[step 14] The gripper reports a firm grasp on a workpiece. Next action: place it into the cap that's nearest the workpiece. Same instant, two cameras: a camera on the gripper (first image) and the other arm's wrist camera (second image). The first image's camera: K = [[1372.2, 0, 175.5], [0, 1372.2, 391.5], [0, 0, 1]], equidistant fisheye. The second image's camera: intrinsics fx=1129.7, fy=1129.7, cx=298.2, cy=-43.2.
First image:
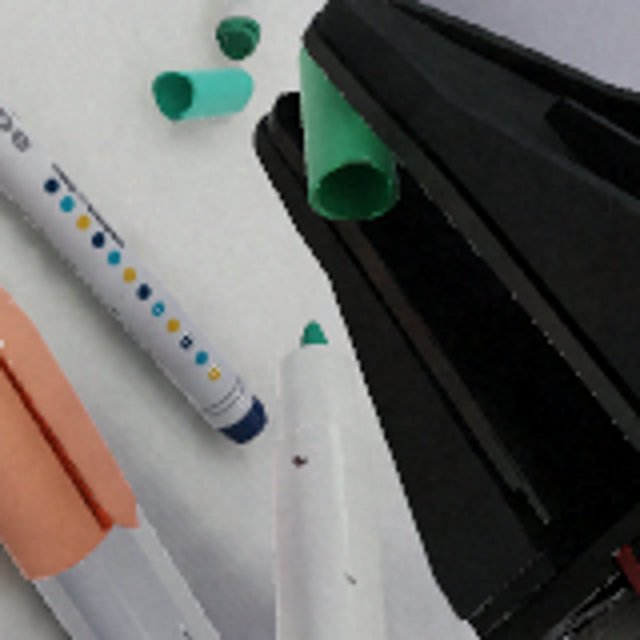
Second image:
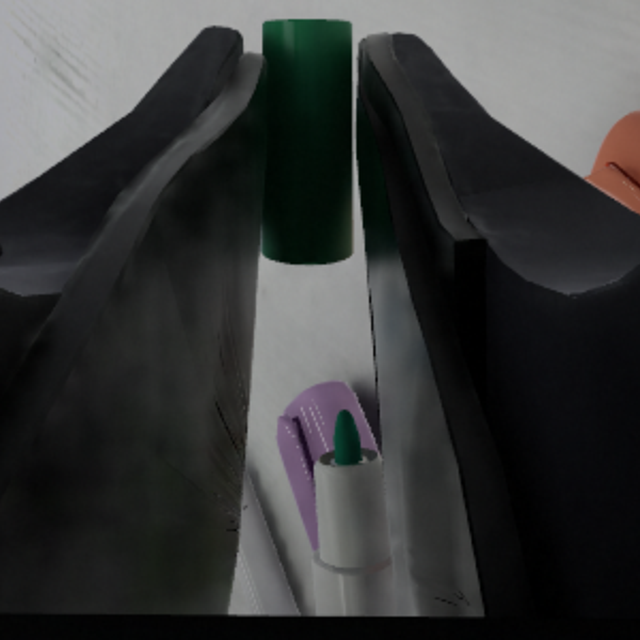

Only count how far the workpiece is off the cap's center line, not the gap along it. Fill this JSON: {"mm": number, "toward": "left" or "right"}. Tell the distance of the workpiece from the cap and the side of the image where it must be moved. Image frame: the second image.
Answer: {"mm": 4.8, "toward": "left"}

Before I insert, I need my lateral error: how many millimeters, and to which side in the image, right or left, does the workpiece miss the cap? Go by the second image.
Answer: 4.8 mm, right

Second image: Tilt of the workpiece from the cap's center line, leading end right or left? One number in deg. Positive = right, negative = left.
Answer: -5

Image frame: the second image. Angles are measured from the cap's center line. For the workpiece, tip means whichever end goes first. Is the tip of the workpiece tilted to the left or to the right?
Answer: The tip is tilted to the left.

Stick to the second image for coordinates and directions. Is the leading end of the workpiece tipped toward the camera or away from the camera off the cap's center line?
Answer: away

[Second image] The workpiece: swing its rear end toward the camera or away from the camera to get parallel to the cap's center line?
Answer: away

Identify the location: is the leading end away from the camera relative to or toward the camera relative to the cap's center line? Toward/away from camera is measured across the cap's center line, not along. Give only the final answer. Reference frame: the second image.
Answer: away

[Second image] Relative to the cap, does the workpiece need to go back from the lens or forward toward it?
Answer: Forward toward the lens, 5.3 mm.
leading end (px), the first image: [312, 322]
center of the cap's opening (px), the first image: [354, 192]
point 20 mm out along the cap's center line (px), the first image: [367, 303]
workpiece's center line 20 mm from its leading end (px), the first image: [321, 462]
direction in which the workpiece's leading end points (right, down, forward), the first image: [0.00, -0.84, 0.54]
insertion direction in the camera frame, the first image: [0.01, -0.78, 0.62]
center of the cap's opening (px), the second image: [307, 256]
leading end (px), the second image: [344, 409]
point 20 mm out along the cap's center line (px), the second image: [307, 415]
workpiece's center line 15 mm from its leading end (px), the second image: [354, 528]
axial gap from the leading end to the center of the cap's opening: 20.8 mm
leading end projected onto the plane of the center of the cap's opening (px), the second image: [343, 250]
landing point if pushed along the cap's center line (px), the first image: [303, 205]

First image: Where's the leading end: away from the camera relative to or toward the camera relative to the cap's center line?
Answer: away
